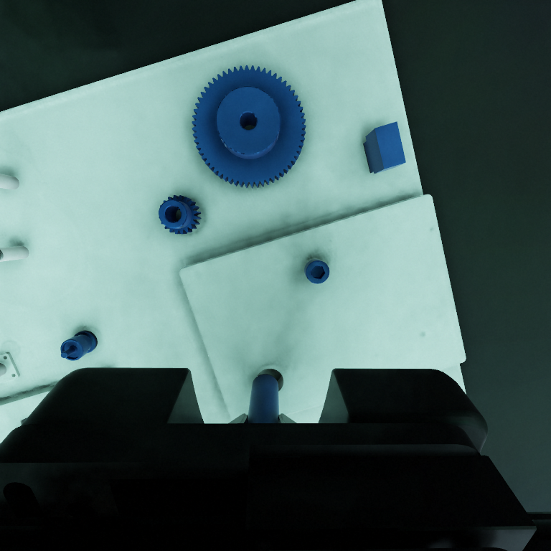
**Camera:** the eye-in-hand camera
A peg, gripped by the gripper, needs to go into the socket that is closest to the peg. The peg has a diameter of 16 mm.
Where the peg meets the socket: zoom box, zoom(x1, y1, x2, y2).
zoom(220, 330, 320, 430)
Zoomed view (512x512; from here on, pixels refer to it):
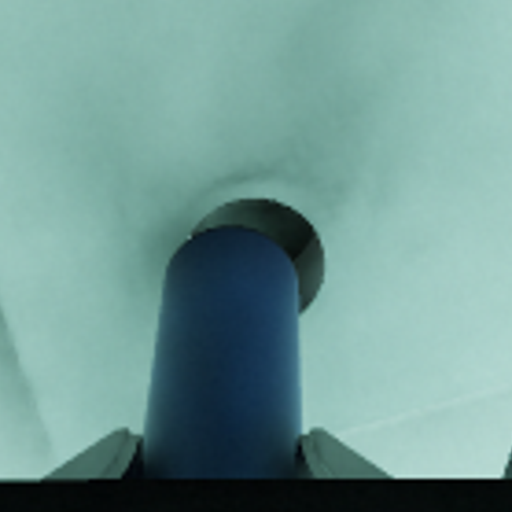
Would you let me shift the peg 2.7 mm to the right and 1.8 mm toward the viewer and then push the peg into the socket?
Yes. It's already straight, so go ahead.
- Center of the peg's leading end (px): [230, 286]
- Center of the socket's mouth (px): [253, 265]
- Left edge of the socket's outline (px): [182, 267]
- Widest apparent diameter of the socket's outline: 141 px
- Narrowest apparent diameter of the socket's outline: 131 px
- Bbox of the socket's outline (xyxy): [183, 198, 324, 330]
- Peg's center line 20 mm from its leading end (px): [225, 382]
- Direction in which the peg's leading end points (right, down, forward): [-0.01, -0.15, 0.99]
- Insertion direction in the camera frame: [-0.03, -0.15, 0.99]
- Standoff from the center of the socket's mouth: 1.5 mm
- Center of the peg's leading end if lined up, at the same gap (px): [253, 272]
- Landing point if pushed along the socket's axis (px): [231, 280]
